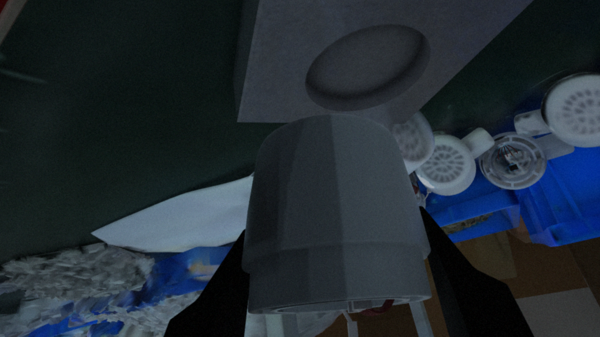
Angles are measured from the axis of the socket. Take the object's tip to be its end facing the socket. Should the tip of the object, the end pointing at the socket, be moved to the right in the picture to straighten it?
No
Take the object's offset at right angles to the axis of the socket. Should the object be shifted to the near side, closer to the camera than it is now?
No
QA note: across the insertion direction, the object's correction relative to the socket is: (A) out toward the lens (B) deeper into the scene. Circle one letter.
B
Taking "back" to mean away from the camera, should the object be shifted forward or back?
back
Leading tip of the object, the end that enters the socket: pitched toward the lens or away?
Away
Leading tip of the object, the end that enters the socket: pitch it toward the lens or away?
Toward the lens
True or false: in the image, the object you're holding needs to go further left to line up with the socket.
False
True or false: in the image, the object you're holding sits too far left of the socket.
True
